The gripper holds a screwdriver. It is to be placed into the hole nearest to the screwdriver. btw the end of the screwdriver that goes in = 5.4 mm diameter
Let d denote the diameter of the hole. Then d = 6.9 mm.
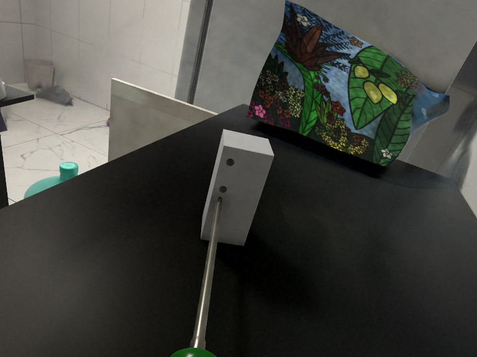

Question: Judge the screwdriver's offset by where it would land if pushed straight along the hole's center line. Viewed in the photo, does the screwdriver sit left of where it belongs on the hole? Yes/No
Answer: Yes

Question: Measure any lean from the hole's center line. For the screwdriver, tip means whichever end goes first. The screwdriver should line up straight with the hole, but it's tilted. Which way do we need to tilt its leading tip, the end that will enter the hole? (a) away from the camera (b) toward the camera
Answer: b

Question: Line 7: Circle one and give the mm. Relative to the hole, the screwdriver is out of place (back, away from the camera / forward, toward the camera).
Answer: Back, away from the camera, 6.3 mm

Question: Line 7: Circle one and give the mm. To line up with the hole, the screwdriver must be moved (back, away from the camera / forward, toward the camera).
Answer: Forward, toward the camera, 6.3 mm

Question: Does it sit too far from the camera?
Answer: Yes.

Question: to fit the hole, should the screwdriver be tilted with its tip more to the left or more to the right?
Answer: left

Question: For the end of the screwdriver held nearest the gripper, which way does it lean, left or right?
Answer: left

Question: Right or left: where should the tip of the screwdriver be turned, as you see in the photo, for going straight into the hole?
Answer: left
